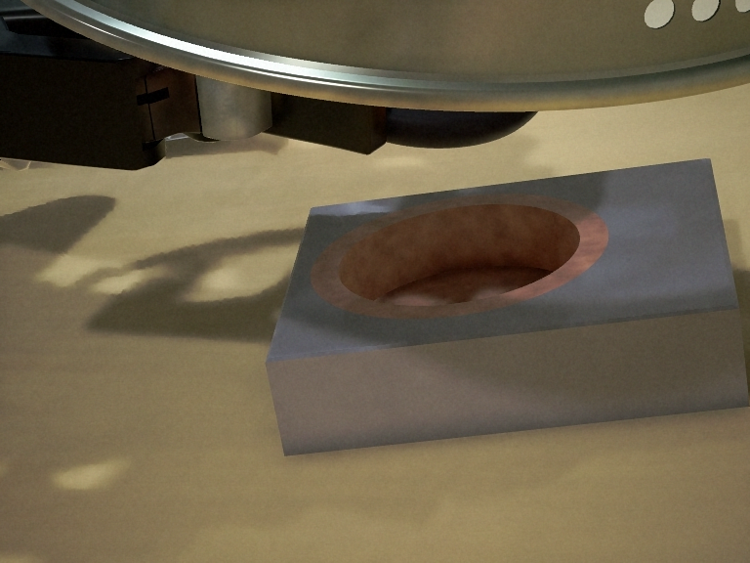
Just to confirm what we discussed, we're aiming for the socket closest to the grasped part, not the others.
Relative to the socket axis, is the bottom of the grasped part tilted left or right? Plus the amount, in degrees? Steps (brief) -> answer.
Bottom at [428, 105]
20 mm back along its center line: [433, 26]
If it were straight, that would be at [415, 22]
The difference has a component of 17.3 px right
At about 4.42 px/mm, that's 17.3 / 4.42 = 3.9 mm
Its rear end leans asin(3.9 / 20) = 11° that way, so its bottom points left
Answer: Left, 11°
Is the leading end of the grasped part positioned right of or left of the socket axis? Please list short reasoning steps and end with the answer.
Bottom at [428, 105], socket at [458, 252]
Gap along the axis ≈ 36.6 mm
Pushed straight in, it lands at [452, 249]
Its miss has a component of 5.7 px left
Scale that way ≈ 4.21 px/mm
Offset = 5.7 / 4.21 = 1.4 mm
Answer: Left
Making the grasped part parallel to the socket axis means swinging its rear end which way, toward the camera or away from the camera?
Away
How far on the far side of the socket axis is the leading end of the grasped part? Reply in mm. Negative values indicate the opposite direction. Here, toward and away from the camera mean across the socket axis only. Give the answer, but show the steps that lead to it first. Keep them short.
Bottom at [428, 105], socket at [458, 252]
Gap along the axis ≈ 36.6 mm
Pushed straight in, it lands at [452, 249]
Its miss has a component of 3.4 px away from the camera
Scale that way ≈ 1.63 px/mm
Offset = 3.4 / 1.63 = 2.1 mm
Answer: 2.1
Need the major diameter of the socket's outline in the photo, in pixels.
244 px
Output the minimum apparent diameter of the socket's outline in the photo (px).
95 px
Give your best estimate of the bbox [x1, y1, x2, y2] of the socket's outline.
[338, 204, 579, 305]
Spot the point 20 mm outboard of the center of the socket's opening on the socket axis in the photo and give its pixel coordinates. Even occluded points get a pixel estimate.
[445, 174]
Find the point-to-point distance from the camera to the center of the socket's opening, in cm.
47.7 cm
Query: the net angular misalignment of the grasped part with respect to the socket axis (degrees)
14°
